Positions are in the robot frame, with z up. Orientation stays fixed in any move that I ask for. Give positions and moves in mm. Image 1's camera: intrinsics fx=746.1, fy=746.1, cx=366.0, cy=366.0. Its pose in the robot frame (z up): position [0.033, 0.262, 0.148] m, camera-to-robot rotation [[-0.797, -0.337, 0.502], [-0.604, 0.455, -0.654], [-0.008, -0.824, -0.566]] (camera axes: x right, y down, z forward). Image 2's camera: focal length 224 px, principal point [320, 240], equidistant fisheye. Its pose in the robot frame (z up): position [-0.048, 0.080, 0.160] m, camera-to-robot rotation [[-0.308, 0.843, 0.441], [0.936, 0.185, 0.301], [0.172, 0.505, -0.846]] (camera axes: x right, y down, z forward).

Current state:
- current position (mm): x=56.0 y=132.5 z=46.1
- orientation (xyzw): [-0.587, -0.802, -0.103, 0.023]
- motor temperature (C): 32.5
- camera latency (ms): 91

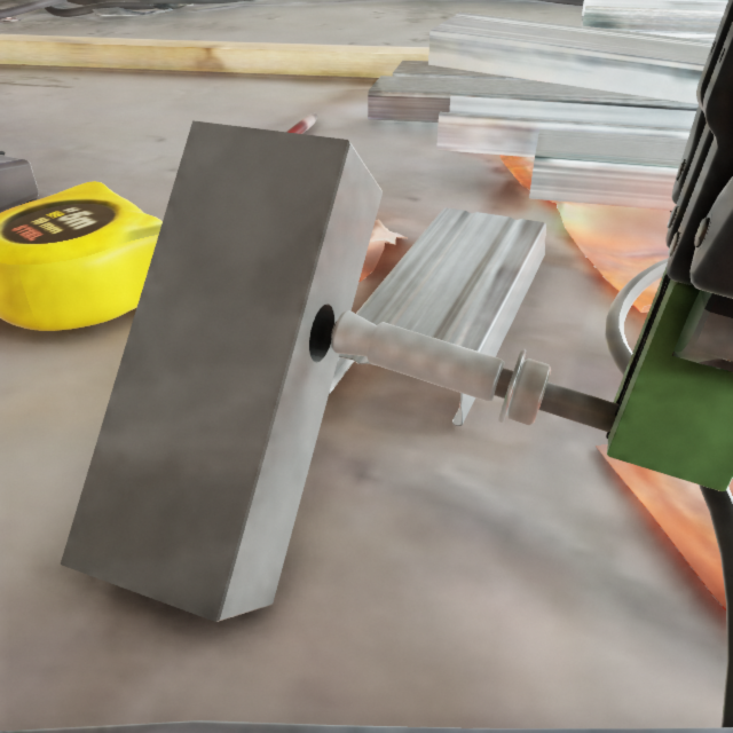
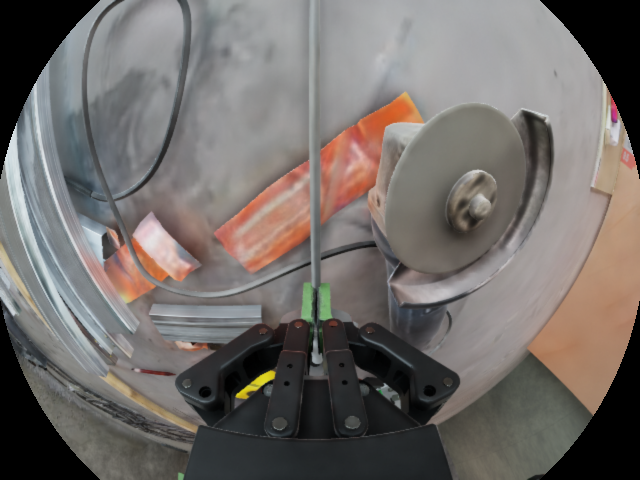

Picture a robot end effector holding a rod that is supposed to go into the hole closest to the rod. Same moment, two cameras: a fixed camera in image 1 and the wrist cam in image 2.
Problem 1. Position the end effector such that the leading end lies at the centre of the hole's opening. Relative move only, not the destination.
x=4.2 y=-0.4 z=-2.8
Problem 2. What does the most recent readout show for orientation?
[-0.587, -0.802, -0.103, 0.023]
